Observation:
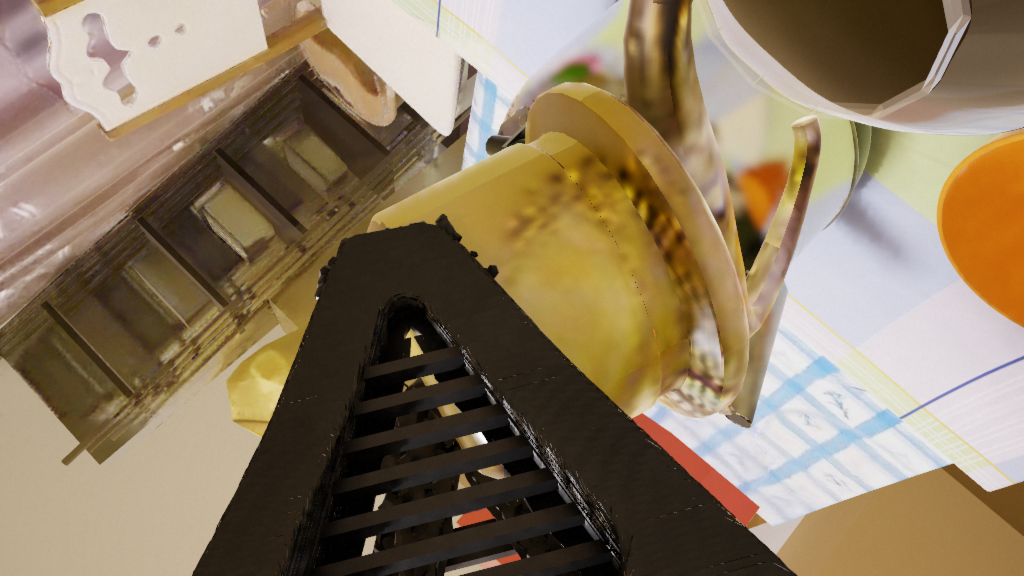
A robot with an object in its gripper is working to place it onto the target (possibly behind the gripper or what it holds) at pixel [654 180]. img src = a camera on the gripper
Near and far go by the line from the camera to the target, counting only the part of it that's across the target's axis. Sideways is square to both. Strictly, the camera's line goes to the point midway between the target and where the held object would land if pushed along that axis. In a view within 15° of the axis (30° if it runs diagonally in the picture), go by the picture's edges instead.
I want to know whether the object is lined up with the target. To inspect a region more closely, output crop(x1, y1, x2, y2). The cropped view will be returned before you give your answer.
crop(390, 50, 840, 500)
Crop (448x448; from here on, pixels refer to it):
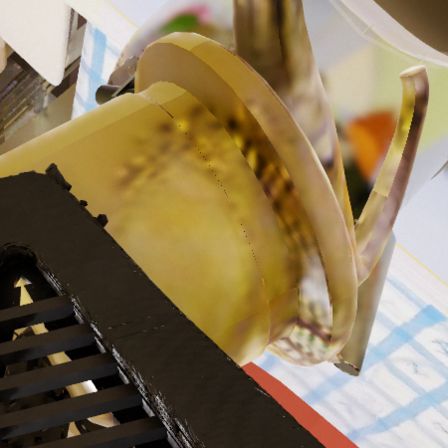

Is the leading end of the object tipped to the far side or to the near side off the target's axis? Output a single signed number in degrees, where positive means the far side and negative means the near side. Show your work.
If it were straight, the object would be seen about 61° from end-on
It's seen about 68° from end-on
Its back end leans 68 - 61 = 7° to the far side, so its leading end points to the near side
=> -7

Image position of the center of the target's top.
(262, 129)

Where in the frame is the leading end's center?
(249, 195)

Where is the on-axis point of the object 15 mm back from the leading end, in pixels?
(178, 231)

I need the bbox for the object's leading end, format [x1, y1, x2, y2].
[161, 29, 363, 349]

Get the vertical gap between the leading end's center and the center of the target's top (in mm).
11.2

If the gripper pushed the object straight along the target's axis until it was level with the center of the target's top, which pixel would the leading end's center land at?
(287, 157)

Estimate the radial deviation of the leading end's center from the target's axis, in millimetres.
6.8
